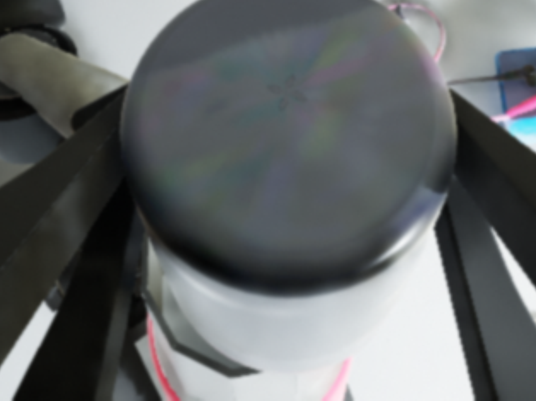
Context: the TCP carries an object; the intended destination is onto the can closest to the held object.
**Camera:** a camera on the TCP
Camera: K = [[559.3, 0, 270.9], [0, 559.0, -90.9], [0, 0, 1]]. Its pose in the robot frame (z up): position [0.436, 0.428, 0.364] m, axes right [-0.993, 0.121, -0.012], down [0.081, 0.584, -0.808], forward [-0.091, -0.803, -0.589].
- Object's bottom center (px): (286, 214)
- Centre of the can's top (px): (249, 239)
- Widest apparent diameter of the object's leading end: 274 px
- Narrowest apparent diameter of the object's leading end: 251 px
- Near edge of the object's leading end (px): (295, 374)
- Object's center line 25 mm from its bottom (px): (286, 163)
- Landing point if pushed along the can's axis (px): (286, 226)
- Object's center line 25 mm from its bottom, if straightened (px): (287, 150)
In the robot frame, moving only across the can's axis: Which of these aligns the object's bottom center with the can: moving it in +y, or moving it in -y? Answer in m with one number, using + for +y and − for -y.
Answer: +0.0017
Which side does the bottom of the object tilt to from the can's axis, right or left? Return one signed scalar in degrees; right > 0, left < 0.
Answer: 0
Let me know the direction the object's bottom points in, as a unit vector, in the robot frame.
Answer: [-0.02, -0.10, -0.99]
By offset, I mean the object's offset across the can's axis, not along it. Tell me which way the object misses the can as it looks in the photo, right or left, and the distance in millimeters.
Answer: Right, 8.3 millimeters
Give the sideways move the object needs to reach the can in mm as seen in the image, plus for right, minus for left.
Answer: -8.3 mm
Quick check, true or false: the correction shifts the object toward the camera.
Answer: True
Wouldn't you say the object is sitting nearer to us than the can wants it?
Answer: No
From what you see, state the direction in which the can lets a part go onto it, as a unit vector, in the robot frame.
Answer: [0.00, 0.00, -1.00]
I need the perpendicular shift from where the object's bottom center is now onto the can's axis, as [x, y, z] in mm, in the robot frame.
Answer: [8.5, 1.7, 0.0]
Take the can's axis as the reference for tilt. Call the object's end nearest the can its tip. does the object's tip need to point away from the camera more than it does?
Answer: no
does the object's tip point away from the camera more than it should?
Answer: yes
